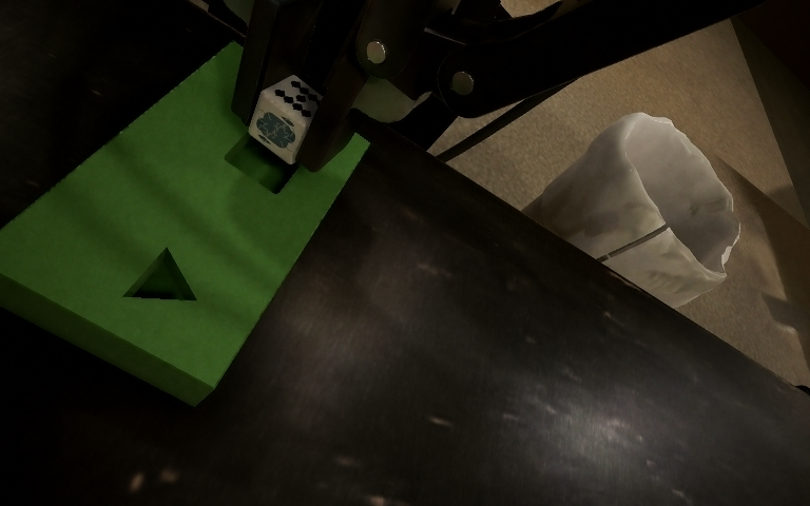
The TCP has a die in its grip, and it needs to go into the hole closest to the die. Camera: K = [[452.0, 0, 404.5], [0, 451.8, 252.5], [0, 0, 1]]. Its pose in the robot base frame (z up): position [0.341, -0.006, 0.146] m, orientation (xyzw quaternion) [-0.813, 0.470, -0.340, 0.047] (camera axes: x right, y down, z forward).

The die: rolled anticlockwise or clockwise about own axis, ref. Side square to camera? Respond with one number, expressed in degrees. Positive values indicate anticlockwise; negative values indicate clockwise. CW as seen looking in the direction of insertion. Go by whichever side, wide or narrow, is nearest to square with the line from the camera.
-21

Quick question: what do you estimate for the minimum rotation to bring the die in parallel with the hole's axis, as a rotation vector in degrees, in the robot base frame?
[5, -7, 0]

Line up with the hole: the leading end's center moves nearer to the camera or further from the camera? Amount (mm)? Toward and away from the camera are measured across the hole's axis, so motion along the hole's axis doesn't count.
nearer, 4 mm

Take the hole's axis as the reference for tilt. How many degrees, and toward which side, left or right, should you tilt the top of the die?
4 degrees, right

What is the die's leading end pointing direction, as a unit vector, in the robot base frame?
[-0.13, -0.09, -0.99]

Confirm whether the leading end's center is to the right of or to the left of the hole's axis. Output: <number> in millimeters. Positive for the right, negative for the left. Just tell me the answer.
+2

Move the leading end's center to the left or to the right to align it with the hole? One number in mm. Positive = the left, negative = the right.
+2

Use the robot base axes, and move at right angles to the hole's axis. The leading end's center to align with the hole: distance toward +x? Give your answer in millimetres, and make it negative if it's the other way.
-4

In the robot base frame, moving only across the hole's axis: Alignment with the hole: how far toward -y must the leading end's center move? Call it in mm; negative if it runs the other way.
-1

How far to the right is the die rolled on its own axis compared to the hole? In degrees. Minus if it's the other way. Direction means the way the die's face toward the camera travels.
-9

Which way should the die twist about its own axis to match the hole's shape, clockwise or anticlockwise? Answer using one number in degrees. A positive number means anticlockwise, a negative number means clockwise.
+9

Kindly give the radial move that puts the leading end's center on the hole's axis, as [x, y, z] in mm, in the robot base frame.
[-4.4, 1.4, 0.0]

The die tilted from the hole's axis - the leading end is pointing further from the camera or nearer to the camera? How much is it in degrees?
nearer, 8°

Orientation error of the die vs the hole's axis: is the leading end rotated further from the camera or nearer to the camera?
nearer
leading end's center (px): [284, 139]
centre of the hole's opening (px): [266, 158]
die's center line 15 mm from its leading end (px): [299, 101]
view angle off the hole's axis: 38°
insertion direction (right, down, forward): [-0.51, 0.40, 0.76]
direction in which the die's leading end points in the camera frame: [-0.47, 0.54, 0.70]
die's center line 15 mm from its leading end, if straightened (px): [300, 107]
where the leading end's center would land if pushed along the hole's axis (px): [277, 152]
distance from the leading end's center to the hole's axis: 5 mm
